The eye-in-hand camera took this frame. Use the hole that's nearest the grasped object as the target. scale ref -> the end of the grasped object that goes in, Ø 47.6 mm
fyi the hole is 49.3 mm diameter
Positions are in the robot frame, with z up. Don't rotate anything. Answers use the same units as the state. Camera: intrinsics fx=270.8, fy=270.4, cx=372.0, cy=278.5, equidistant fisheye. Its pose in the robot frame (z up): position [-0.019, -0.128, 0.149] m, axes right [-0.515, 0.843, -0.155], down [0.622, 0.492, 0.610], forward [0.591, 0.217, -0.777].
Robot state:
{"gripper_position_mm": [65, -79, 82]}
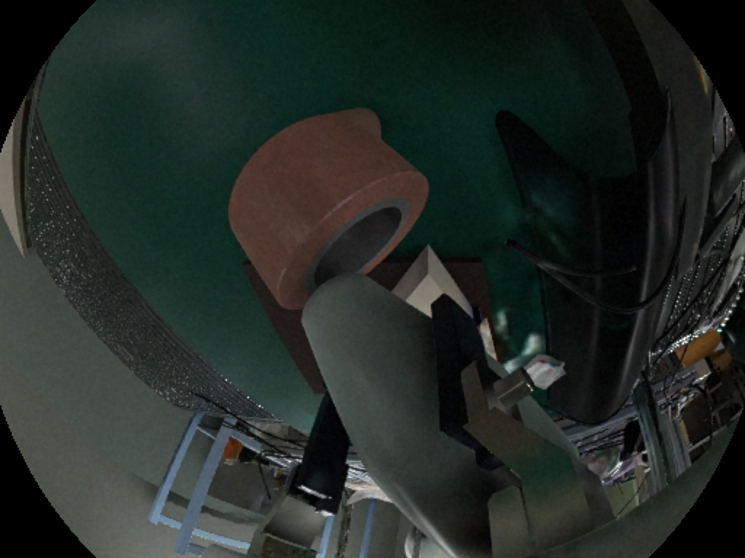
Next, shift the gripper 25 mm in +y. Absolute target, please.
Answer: [65, -54, 82]
